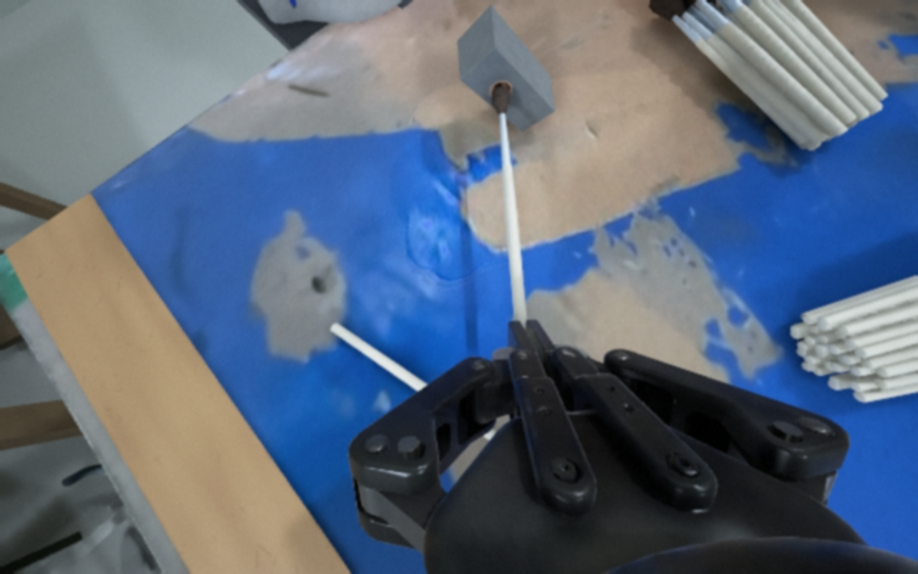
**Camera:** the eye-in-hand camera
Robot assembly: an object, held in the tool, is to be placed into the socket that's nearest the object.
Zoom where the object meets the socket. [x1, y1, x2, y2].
[420, 10, 570, 160]
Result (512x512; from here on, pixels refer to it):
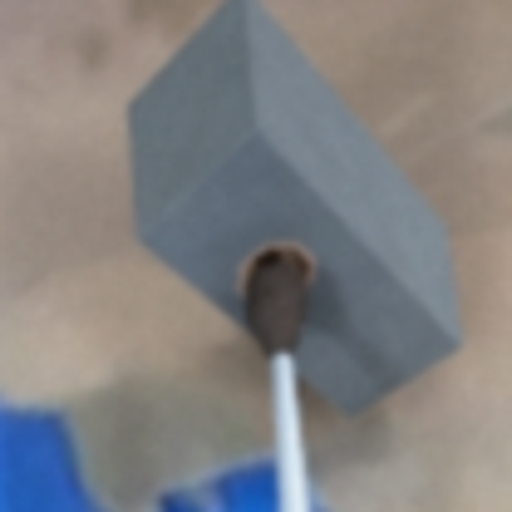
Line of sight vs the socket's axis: 45 degrees
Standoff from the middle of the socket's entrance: 2 mm
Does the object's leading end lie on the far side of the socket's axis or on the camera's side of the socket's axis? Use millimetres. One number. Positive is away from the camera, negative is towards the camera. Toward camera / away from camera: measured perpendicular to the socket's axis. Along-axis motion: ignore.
-4
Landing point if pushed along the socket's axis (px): x=272, y=261
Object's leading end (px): x=273, y=272
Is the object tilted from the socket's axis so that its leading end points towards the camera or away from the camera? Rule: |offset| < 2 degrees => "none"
none
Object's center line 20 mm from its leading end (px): x=281, y=360
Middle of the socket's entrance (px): x=276, y=276
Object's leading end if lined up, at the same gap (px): x=277, y=286
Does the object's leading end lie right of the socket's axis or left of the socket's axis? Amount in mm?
0 mm
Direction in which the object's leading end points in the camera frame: [-0.05, -0.98, 0.21]
